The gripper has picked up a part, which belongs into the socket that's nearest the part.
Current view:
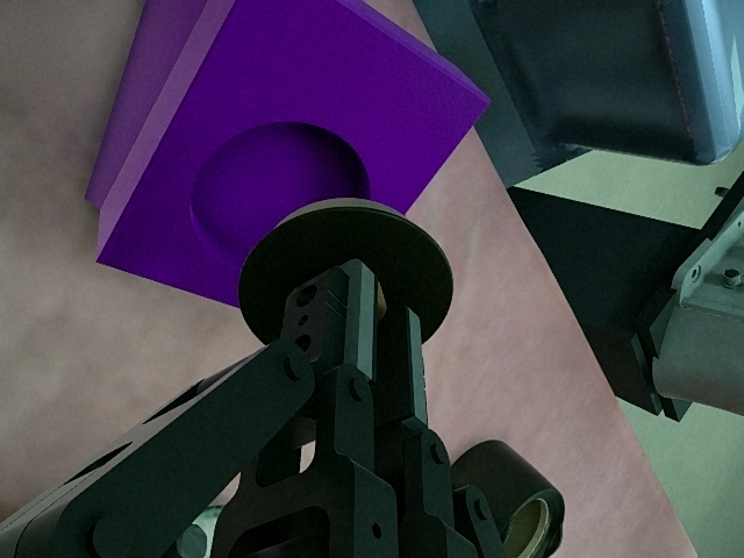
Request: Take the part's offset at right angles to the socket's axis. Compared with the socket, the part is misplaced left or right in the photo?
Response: Right
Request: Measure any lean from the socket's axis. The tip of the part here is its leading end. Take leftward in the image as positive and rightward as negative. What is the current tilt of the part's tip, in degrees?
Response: -12°
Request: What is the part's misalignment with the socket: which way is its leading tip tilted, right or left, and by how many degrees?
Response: Right, 12 degrees
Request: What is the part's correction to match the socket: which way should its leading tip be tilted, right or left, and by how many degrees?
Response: Left, 12 degrees
